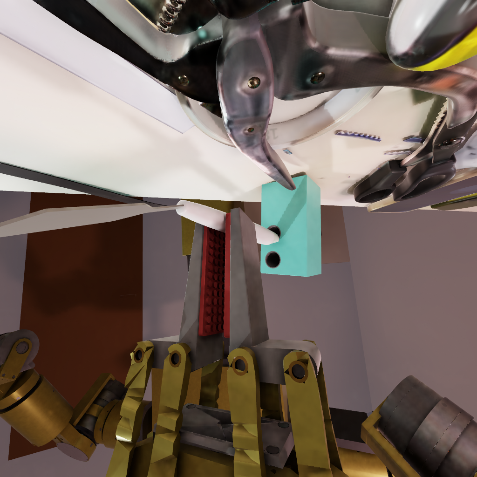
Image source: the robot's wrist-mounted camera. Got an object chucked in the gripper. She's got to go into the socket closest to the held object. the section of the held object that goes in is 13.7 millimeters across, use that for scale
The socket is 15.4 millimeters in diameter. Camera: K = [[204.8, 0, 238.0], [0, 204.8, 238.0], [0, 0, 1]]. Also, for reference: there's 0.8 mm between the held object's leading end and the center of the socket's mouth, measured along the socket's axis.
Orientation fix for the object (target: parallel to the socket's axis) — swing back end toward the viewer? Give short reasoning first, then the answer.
Leading end at [274, 239]
50 mm back along its center line: [257, 234]
If it were straight, that would be at [245, 235]
The difference has a component of 10.9 px toward the viewer
At about 1.06 px/mm, that's 10.9 / 1.06 = 10.3 mm
Its back end leans asin(10.3 / 50) = 12° that way, so its leading end points away from the viewer
=> No

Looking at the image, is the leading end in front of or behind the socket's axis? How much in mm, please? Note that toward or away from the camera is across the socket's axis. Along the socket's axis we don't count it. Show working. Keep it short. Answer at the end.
Leading end at [274, 239], socket at [272, 233]
Gap along the axis ≈ 0.8 mm
Pushed straight in, it lands at [274, 239]
Its miss has a component of 2.7 px toward the viewer
Scale that way ≈ 0.9 px/mm
Offset = 2.7 / 0.9 = 3.0 mm
=> In front, 3.0 mm

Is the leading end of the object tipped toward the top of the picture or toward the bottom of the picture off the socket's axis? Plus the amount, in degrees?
Down, 3 deg

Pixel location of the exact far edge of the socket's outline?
[266, 232]

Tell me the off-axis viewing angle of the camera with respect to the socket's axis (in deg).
28 deg

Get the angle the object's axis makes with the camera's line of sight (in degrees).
16 deg

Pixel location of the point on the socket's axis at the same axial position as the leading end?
[272, 233]
